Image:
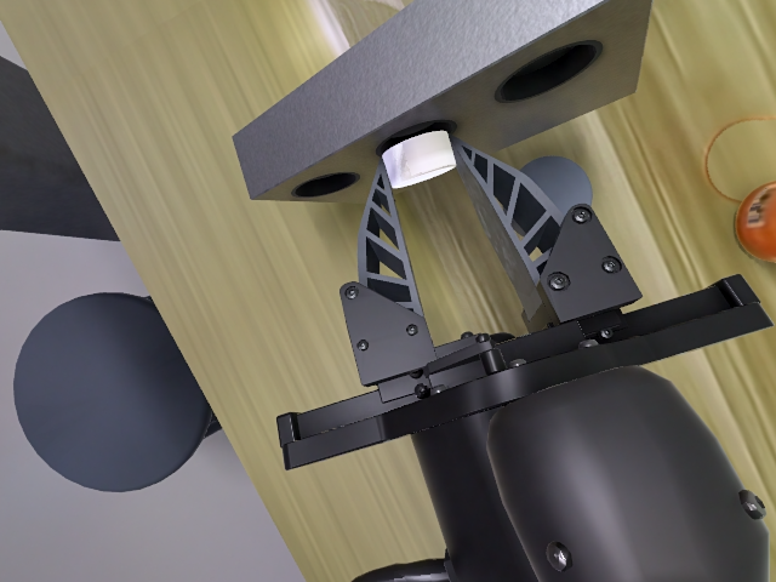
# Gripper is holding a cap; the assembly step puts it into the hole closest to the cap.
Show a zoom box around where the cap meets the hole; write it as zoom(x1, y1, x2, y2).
zoom(310, 90, 480, 260)
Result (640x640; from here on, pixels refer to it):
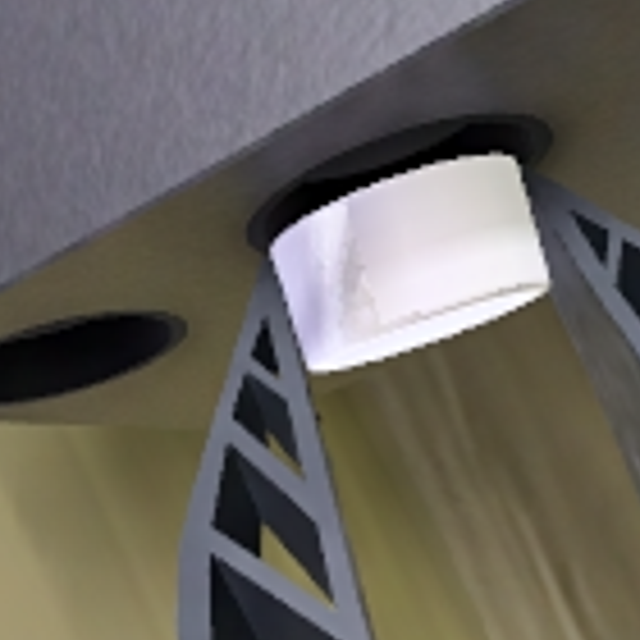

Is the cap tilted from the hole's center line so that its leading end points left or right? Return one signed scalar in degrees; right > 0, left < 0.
-1.2

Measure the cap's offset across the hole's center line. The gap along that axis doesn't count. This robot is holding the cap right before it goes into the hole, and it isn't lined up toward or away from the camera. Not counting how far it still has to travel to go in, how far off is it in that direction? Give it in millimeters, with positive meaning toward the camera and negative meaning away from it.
+3.2 mm

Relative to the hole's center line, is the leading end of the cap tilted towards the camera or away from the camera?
towards

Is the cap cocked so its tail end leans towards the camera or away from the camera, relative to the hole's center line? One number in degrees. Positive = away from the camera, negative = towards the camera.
7.3

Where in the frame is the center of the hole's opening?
(397, 192)

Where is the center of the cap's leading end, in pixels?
(390, 203)

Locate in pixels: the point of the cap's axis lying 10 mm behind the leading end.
(417, 295)

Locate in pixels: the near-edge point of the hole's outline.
(384, 142)

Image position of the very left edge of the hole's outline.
(264, 238)

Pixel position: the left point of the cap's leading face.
(269, 247)

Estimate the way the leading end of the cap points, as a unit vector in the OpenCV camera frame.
[-0.31, -0.94, -0.16]

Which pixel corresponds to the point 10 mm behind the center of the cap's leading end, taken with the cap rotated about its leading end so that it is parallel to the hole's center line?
(415, 293)

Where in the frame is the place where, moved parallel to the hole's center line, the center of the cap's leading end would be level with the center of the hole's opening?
(385, 185)
